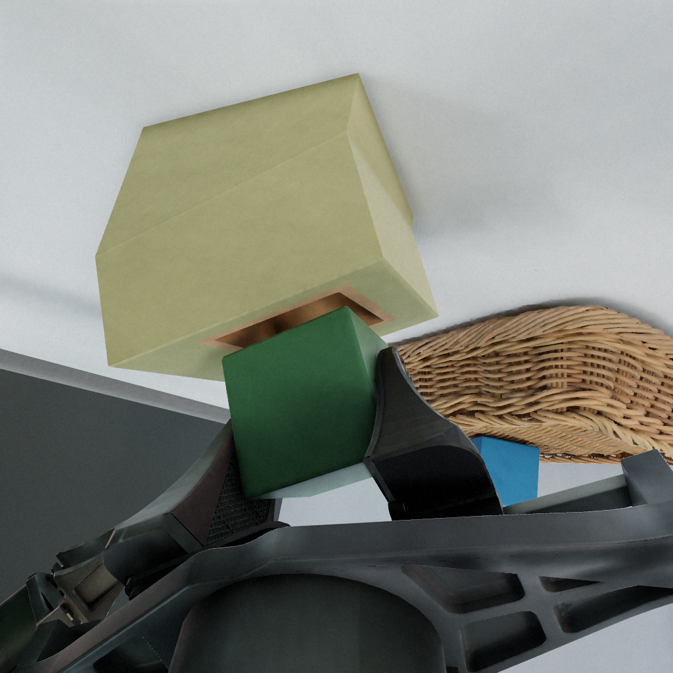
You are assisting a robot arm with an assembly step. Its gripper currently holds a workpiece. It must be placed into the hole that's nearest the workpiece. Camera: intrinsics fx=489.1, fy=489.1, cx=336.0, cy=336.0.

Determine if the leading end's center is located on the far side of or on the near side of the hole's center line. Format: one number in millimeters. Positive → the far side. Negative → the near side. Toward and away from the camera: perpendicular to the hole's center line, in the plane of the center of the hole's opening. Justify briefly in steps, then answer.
Leading end at (310, 349), hole at (305, 329)
Gap along the axis ≈ 8.8 mm
Pushed straight in, it lands at (305, 327)
Its miss has a component of 1.7 px to the near side
Scale that way ≈ 0.75 px/mm
Offset = 1.7 / 0.75 = 2.3 mm
So: -2.3
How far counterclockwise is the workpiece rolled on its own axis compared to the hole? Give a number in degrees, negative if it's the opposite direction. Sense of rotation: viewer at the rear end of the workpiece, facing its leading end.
-3
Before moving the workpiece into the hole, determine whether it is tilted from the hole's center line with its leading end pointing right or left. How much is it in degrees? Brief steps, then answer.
Leading end at (310, 349)
30 mm back along its center line: (330, 424)
If it were straight, that would be at (328, 426)
The difference has a component of 1.7 px right
At about 2.75 px/mm, that's 1.7 / 2.75 = 0.6 mm
Its rear end leans asin(0.6 / 30) = 1° that way, so its leading end points left
So: 1° left
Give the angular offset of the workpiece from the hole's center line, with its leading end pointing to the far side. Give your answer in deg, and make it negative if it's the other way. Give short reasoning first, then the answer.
If it were straight, the workpiece would be seen about 75° from end-on
It's seen about 68° from end-on
Its rear end leans 75 - 68 = 7° to the near side, so its leading end points to the far side
So: +7
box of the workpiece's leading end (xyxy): [219, 302, 387, 383]
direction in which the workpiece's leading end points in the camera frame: [-0.26, -0.89, 0.38]
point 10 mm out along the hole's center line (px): (311, 353)
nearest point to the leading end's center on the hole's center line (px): (310, 350)
